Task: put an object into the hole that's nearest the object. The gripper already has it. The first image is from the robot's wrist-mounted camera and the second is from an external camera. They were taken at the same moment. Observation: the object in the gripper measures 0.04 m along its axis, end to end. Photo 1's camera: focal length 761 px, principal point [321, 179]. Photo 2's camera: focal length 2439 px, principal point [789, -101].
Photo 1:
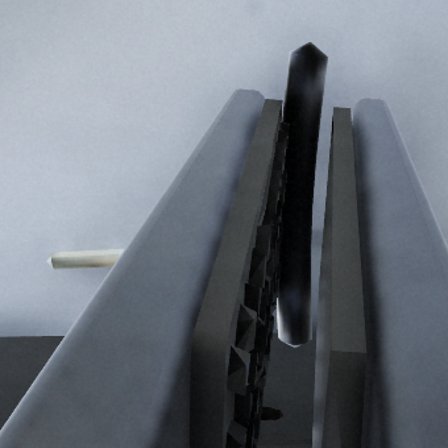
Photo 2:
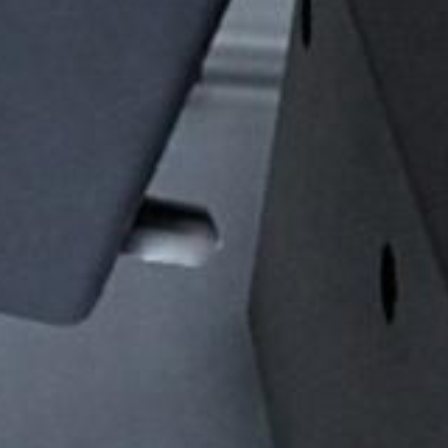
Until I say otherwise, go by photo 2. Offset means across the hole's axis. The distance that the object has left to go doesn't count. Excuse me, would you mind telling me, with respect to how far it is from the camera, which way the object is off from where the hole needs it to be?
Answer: Too far from the camera
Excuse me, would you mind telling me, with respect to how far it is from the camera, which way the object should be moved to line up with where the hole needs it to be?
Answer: Nearer the camera
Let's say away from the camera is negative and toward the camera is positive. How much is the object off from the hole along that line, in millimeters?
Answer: -3.5 mm
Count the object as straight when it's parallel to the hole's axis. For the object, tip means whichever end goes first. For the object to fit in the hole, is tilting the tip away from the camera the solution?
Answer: No
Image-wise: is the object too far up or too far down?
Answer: Too far up
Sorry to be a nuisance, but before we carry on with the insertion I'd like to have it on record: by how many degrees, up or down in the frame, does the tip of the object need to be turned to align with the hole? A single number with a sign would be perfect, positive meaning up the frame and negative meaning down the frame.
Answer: +8°
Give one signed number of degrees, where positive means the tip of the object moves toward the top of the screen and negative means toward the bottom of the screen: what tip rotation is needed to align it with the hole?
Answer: 8
